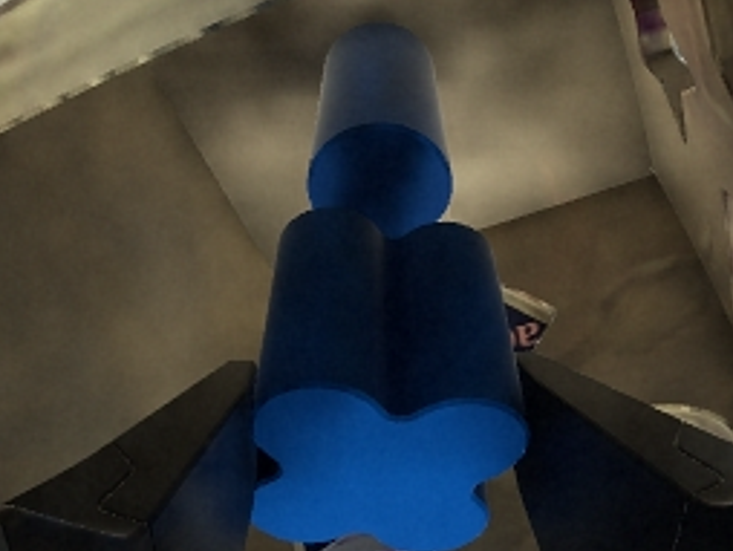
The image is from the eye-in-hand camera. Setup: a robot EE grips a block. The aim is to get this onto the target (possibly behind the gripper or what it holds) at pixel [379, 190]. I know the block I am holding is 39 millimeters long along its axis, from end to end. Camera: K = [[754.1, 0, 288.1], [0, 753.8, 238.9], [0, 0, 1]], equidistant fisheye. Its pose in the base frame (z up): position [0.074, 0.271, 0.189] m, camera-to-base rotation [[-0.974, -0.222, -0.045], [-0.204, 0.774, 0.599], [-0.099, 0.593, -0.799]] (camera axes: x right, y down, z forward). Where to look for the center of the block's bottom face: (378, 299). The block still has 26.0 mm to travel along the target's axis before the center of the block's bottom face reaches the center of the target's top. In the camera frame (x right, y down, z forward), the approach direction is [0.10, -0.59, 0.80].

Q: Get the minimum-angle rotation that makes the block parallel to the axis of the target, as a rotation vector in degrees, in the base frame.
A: [-1, 1, 0]
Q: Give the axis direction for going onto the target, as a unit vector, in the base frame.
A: [0.00, 0.00, -1.00]
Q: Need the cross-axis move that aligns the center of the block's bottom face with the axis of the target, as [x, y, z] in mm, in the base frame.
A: [1.3, -5.8, 0.0]
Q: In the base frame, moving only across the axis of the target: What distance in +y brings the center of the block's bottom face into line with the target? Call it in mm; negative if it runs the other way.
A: -5.8
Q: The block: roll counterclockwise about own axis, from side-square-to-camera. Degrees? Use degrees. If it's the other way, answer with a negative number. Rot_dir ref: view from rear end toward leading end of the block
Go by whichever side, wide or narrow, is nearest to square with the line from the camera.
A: -10
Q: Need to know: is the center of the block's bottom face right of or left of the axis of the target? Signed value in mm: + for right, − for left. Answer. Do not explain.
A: -0.3
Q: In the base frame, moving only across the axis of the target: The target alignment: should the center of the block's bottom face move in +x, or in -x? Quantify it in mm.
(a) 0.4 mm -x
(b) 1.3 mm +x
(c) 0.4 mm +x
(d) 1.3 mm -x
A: b
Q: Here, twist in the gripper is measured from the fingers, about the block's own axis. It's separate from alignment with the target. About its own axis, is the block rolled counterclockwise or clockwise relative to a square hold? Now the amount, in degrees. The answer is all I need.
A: 8° clockwise
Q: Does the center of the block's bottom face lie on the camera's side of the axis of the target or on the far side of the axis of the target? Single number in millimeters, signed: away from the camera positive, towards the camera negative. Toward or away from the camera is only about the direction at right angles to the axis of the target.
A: +5.9
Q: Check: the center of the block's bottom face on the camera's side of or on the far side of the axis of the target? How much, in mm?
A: 5.9 mm to the far side
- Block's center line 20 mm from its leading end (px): (378, 382)
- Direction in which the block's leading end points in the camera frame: [0.09, -0.58, 0.81]
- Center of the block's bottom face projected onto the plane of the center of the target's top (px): (378, 214)
